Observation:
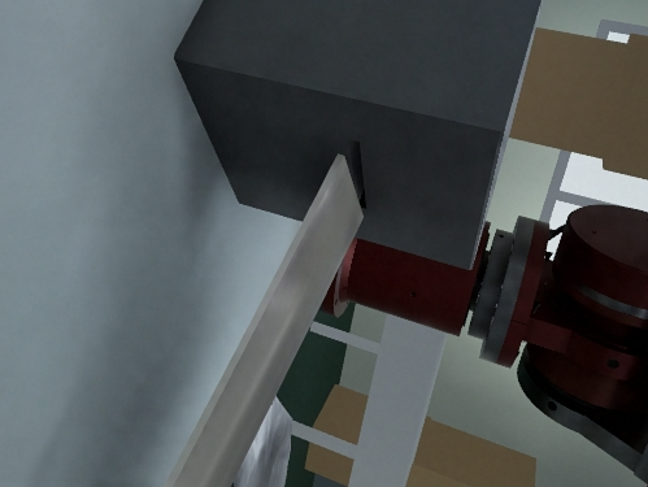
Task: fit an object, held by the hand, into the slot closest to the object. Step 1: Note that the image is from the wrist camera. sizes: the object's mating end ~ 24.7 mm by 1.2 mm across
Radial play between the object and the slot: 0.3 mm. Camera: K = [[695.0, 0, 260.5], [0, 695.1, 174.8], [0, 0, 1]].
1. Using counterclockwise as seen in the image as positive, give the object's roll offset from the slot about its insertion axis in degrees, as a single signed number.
4
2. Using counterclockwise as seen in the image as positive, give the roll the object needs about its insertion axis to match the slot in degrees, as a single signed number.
-4
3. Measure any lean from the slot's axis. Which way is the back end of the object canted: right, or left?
It's canted left.
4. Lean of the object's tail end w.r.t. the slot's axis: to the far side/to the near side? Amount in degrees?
1° to the far side
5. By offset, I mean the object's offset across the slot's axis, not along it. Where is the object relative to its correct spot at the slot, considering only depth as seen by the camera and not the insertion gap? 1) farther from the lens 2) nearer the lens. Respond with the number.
1
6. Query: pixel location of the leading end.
(353, 185)
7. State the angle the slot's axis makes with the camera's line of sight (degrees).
64
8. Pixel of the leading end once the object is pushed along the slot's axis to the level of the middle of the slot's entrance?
(355, 180)
